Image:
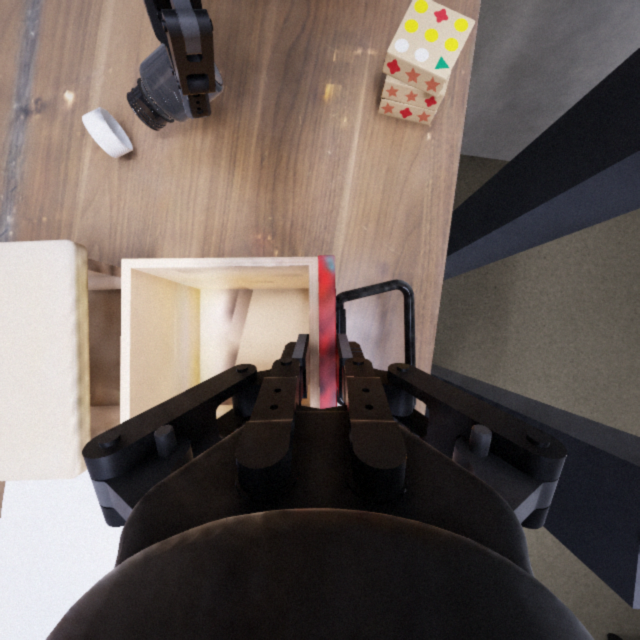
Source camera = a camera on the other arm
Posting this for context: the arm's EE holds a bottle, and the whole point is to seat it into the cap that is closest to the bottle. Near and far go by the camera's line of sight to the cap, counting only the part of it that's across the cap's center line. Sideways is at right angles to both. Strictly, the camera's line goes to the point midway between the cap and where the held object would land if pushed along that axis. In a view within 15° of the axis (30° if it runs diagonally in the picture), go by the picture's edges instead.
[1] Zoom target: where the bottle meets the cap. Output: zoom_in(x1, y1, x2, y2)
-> zoom_in(40, 30, 210, 200)
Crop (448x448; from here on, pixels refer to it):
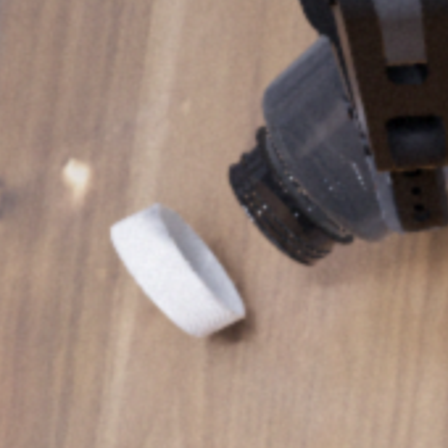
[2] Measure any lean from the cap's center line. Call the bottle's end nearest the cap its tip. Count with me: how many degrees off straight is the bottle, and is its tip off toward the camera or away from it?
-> 16 degrees, away from the camera.
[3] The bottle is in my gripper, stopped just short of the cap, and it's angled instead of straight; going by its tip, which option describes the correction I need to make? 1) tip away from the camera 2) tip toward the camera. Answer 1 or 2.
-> 2
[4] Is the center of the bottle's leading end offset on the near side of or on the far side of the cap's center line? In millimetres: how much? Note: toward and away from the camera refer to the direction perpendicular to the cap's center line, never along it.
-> Hard to tell from this view: somewhere between 15.0 mm to the near side and 0.0 mm. A closer look or another angle would help.
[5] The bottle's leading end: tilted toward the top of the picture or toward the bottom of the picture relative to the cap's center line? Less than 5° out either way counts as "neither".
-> Down
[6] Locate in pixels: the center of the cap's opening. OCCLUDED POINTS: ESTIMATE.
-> x=203, y=262
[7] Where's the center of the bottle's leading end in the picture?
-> x=273, y=218
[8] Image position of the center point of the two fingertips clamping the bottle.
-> x=389, y=141
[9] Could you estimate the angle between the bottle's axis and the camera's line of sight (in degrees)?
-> 64
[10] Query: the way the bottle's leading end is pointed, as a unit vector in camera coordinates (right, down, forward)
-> [-0.89, 0.35, 0.31]
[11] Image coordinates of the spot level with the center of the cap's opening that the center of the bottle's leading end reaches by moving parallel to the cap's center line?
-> x=195, y=256
